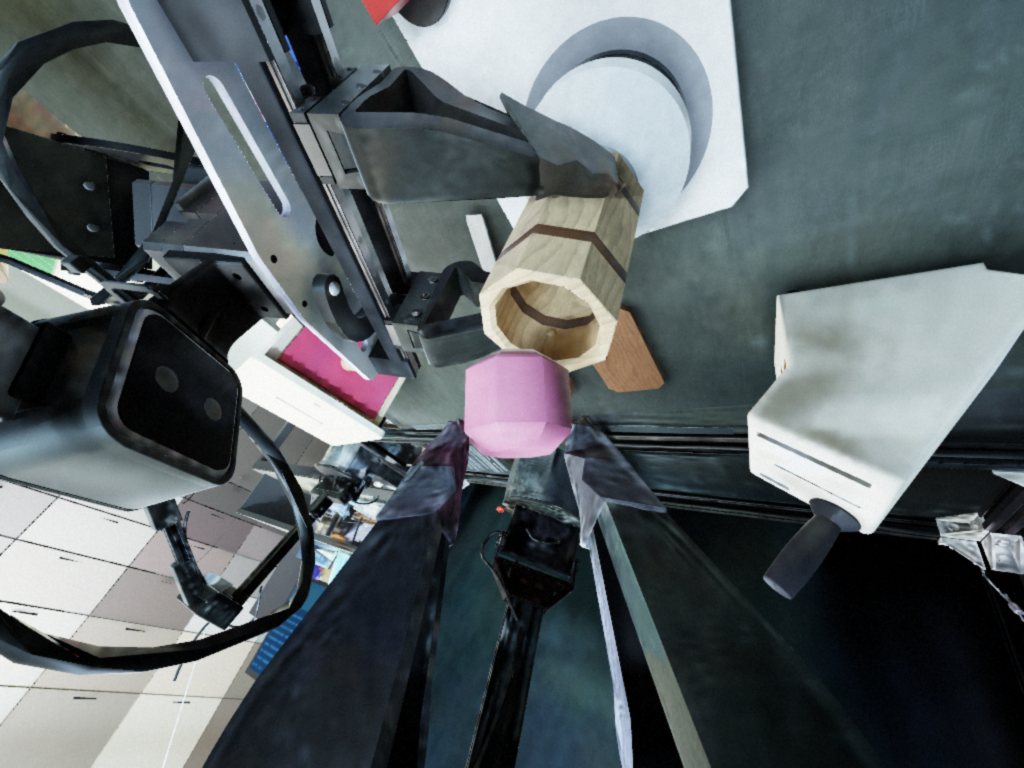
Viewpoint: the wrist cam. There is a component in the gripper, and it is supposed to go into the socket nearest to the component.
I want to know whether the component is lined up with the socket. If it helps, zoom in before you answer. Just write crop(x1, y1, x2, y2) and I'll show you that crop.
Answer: crop(400, 170, 720, 490)
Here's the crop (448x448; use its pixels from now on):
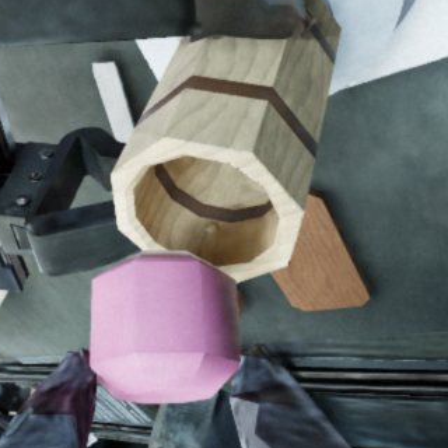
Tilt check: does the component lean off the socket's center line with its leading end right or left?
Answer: left
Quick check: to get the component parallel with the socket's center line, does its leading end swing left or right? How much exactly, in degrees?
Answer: right, 20°
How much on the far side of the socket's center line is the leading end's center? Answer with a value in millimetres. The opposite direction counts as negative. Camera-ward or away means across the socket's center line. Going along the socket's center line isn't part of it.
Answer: -2.7
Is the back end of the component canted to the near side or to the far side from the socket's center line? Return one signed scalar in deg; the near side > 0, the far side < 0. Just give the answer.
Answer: -10
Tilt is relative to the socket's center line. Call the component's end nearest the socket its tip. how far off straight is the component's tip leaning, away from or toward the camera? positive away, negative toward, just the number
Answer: -10°
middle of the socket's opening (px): [202, 221]
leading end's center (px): [162, 270]
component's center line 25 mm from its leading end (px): [165, 395]
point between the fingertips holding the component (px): [160, 352]
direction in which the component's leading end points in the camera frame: [-0.02, -0.93, 0.36]
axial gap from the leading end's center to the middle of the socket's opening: 18.4 mm
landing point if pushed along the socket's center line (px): [186, 206]
